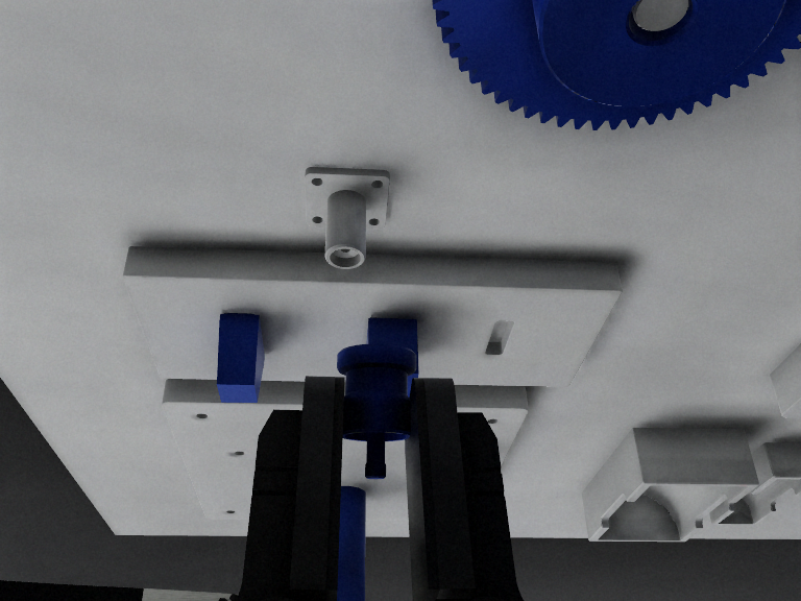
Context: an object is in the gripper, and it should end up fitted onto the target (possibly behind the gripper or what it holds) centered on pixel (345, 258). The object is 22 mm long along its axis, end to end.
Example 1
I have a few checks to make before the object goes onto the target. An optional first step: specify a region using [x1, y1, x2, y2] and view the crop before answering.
[180, 120, 550, 490]
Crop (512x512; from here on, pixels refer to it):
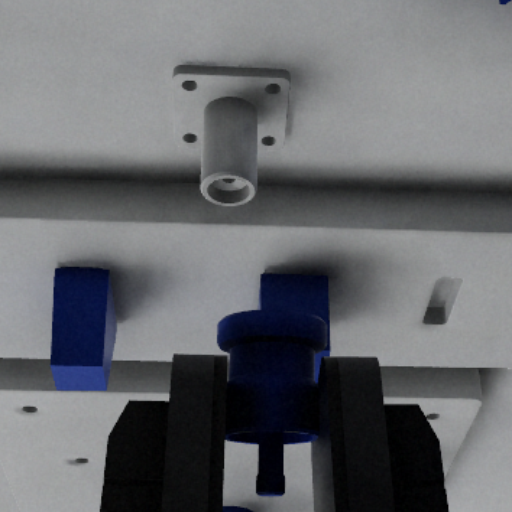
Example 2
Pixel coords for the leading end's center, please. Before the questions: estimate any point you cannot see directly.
(272, 322)
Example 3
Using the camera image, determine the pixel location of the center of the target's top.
(228, 191)
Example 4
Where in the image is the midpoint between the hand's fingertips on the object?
(272, 441)
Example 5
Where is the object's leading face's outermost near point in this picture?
(273, 308)
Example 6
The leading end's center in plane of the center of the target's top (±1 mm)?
No
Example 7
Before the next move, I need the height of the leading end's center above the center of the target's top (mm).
24.0
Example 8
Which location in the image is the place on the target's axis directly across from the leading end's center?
(225, 334)
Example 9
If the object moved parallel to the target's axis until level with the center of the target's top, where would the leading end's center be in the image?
(272, 177)
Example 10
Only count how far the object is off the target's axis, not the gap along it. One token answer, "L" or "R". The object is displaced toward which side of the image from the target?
R
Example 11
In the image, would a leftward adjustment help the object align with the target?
Yes
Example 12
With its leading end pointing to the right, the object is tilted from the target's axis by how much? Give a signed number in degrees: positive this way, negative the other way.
0
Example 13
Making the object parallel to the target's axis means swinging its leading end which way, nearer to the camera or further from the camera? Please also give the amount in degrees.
15° further
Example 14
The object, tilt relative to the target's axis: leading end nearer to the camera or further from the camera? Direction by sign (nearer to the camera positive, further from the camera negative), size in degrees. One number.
15
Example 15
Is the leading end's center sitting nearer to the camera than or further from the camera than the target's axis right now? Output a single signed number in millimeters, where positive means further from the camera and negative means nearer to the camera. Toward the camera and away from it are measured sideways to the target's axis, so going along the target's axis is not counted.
-3.3
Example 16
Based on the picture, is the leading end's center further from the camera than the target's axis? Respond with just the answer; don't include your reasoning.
No
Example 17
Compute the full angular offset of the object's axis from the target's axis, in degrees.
15
